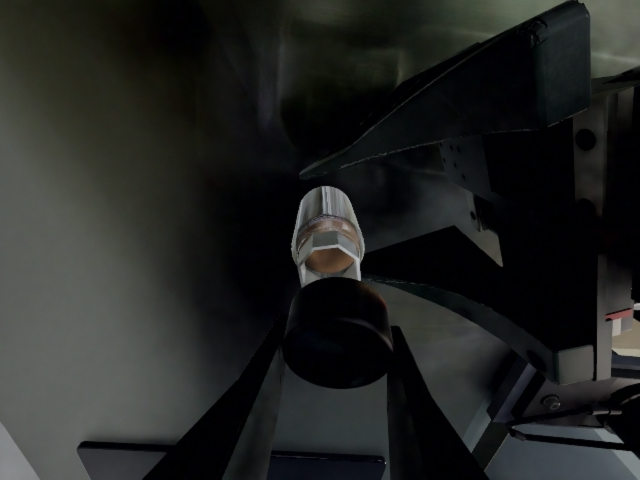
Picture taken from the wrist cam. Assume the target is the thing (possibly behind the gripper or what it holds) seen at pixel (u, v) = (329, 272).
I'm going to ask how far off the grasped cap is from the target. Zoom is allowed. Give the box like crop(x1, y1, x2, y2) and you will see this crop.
crop(240, 220, 440, 420)
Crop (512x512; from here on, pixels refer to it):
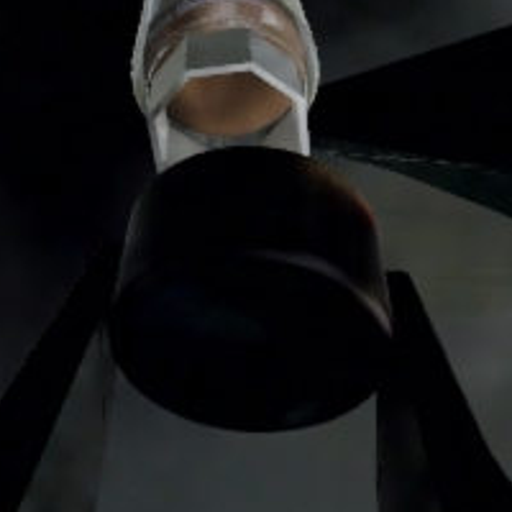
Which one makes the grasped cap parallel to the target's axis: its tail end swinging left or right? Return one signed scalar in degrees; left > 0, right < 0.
-5
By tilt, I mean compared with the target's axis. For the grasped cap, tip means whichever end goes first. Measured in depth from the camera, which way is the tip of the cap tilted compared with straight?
Toward the camera
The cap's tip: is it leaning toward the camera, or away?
toward
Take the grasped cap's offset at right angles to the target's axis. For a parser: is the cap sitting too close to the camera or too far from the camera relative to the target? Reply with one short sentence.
It is too far from the camera.
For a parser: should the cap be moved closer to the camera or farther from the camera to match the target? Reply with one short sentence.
It should be moved closer to the camera.
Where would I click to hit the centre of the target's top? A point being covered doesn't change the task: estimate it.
(228, 135)
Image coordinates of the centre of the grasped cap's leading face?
(251, 240)
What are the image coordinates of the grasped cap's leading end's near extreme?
(243, 143)
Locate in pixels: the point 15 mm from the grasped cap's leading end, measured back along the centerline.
(249, 327)
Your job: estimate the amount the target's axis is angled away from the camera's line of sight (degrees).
32°
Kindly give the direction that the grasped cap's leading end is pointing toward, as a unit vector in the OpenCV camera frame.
[0.07, -0.52, 0.85]
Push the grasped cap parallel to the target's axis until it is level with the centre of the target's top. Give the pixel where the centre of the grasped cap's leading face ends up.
(241, 139)
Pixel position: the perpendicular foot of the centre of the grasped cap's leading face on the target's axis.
(235, 235)
